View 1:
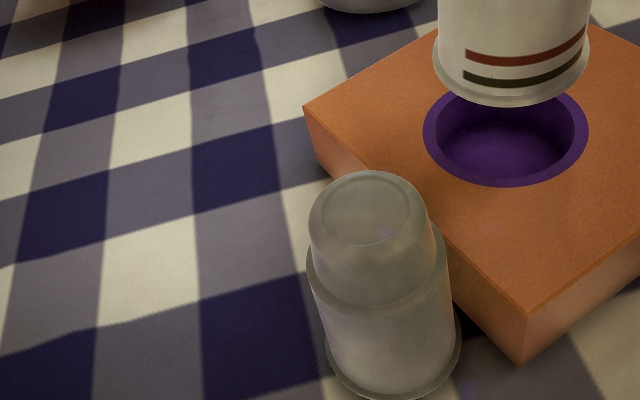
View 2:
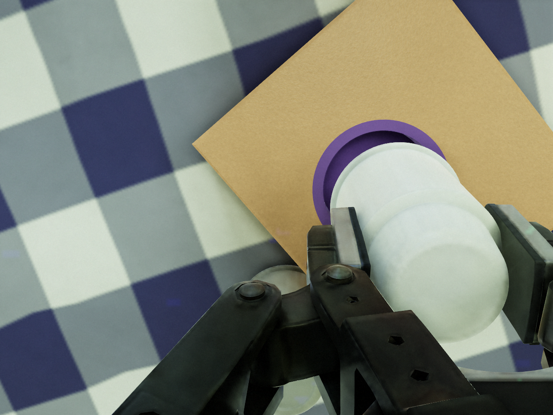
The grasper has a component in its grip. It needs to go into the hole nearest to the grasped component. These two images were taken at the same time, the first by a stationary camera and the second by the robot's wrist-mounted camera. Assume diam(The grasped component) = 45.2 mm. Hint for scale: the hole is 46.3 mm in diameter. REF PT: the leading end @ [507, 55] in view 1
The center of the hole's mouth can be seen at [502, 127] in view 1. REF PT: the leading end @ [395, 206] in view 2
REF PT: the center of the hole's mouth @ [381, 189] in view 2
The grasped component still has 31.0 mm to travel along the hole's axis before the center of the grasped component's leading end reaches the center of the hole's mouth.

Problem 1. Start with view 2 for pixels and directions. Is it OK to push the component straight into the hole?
No. Swing the component's back end 5° up in the image, pivoting on its leading end. Move the component 0.6 mm up in the image. Then guide it straight in.
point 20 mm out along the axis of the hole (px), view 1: [505, 82]
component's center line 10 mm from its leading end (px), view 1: [509, 29]
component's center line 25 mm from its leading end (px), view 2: [409, 229]
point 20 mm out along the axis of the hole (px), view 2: [389, 198]
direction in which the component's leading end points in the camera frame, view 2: [0.02, -0.28, 0.96]
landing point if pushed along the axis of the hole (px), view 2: [381, 190]
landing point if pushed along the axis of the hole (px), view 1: [503, 128]
